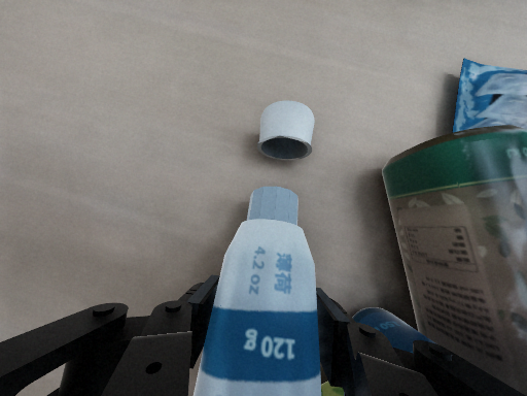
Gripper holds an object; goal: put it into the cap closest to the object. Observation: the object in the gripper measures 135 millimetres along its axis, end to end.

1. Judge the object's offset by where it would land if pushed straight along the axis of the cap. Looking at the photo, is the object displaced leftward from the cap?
Yes
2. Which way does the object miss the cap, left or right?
left
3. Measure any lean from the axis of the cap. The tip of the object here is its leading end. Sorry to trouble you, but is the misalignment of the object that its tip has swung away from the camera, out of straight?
Yes
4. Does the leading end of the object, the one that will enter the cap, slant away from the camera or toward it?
away
